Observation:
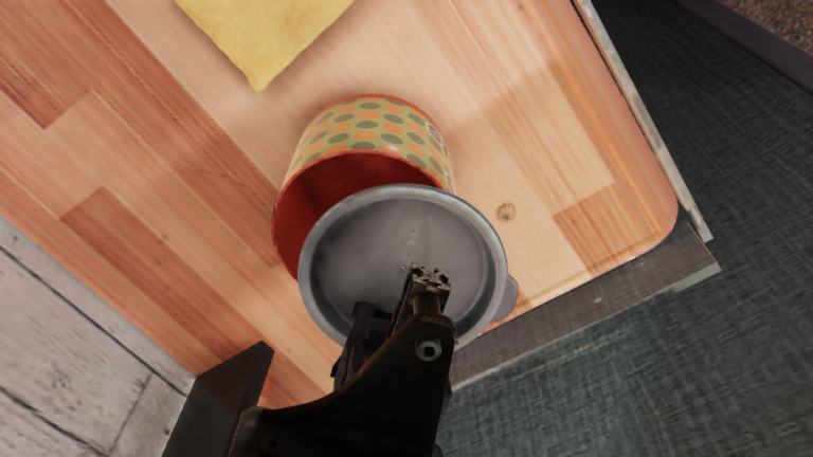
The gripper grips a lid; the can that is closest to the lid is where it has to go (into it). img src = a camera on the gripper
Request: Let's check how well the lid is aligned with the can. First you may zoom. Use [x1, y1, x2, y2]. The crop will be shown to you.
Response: [130, 27, 560, 457]
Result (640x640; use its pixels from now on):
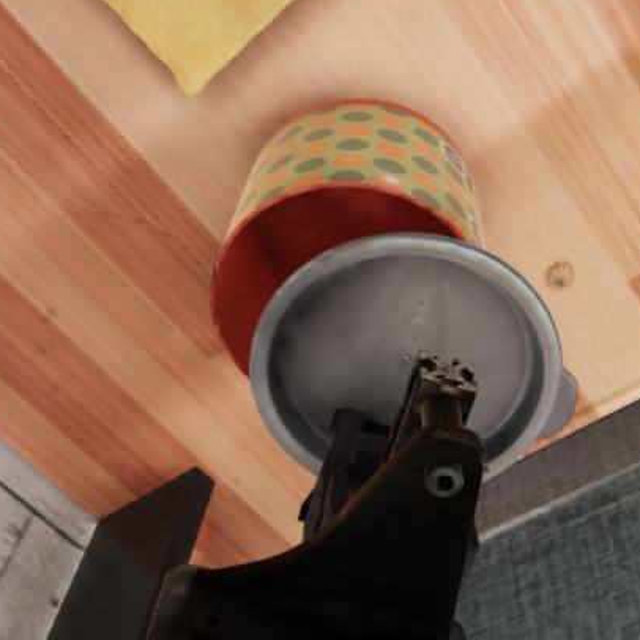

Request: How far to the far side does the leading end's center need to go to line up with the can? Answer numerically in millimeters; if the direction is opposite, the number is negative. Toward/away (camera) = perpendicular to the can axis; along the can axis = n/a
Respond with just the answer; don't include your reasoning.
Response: -4

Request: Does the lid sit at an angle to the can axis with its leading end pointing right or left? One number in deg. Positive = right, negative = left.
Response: -1

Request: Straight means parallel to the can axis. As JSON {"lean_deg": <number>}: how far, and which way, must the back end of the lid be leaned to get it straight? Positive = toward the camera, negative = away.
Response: {"lean_deg": -3}

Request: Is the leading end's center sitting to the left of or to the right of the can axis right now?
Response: right

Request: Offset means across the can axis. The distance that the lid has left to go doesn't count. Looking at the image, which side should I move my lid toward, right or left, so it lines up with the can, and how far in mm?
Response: Left, 13 mm
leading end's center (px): (406, 362)
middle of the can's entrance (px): (350, 310)
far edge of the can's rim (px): (343, 416)
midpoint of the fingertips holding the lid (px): (370, 465)
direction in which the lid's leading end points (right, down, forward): [-0.01, -0.47, 0.88]
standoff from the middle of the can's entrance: 13 mm
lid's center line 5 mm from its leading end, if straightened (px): (405, 375)
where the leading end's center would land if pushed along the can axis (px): (407, 329)
